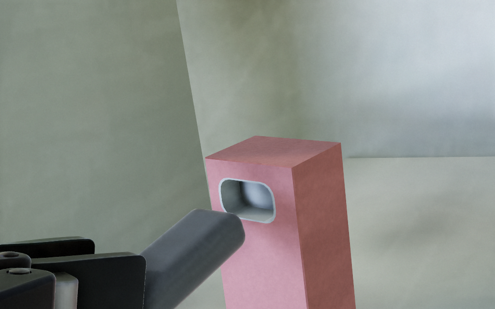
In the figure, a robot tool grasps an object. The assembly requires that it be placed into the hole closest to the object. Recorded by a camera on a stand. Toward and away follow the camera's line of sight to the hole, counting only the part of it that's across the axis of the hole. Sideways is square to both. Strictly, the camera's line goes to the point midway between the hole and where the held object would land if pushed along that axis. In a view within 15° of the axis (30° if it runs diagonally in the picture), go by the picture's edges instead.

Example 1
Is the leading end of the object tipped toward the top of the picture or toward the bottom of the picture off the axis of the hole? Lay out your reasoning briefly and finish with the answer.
Leading end at (223, 221)
30 mm back along its center line: (169, 268)
If it were straight, that would be at (165, 253)
The difference has a component of 15.9 px toward the bottom of the picture
At about 3.01 px/mm, that's 15.9 / 3.01 = 5.3 mm
Its tail end leans asin(5.3 / 30) = 10° that way, so its leading end points toward the top of the picture
So: Up
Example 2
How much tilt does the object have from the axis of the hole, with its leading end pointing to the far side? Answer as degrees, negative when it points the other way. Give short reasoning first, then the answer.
Leading end at (223, 221)
30 mm back along its center line: (169, 268)
If it were straight, that would be at (165, 253)
The difference has a component of 4.5 px to the far side
At about 1.87 px/mm, that's 4.5 / 1.87 = 2.4 mm
Its tail end leans asin(2.4 / 30) = 5° that way, so its leading end points to the near side
So: -5
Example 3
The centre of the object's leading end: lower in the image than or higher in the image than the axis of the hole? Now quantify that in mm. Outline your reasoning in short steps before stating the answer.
Leading end at (223, 221), hole at (246, 200)
Gap along the axis ≈ 14.7 mm
Pushed straight in, it lands at (248, 208)
Its miss has a component of 7.9 px toward the bottom of the picture
Scale that way ≈ 2.67 px/mm
Offset = 7.9 / 2.67 = 3.0 mm
So: Lower, 3.0 mm
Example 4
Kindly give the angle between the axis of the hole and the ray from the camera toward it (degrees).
45°
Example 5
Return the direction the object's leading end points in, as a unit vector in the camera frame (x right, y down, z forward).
[0.58, -0.46, 0.67]
